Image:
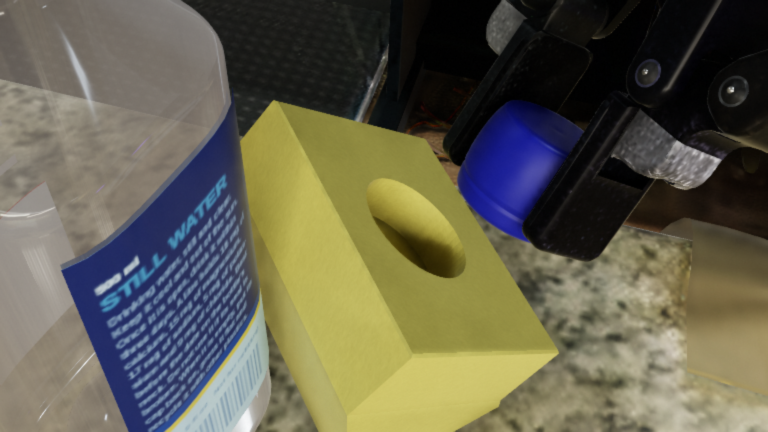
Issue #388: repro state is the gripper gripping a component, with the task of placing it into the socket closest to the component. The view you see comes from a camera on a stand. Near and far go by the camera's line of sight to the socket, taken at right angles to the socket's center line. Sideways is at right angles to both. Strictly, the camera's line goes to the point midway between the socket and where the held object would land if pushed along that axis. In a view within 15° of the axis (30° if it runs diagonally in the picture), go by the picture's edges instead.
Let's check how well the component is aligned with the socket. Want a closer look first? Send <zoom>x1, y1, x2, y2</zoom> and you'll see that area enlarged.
<zoom>300, 22, 710, 432</zoom>
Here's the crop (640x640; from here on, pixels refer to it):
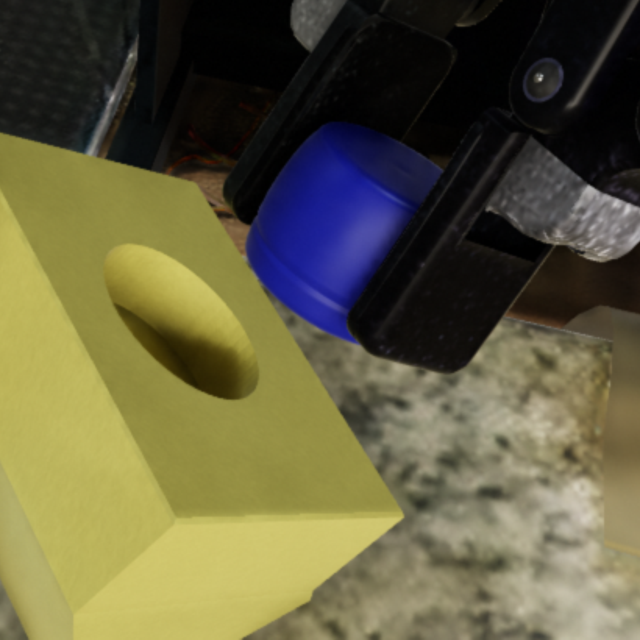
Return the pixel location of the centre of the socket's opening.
[183, 319]
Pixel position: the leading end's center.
[324, 292]
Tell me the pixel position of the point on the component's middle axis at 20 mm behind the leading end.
[391, 188]
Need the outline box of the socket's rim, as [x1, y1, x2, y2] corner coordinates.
[103, 244, 258, 399]
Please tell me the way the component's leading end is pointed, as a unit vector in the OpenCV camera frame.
[-0.45, 0.78, 0.44]
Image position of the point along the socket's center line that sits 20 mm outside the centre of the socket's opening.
[259, 243]
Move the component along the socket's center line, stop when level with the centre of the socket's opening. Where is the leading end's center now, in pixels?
[215, 395]
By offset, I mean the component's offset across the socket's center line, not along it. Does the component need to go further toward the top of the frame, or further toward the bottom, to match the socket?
Further toward the top
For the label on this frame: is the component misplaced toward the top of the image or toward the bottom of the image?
Bottom
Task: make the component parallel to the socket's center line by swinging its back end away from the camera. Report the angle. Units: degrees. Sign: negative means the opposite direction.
0
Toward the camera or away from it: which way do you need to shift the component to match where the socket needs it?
Away
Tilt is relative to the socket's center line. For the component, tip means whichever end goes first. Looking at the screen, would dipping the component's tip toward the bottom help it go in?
No
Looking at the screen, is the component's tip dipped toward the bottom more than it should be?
Yes
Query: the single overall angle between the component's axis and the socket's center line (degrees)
13°
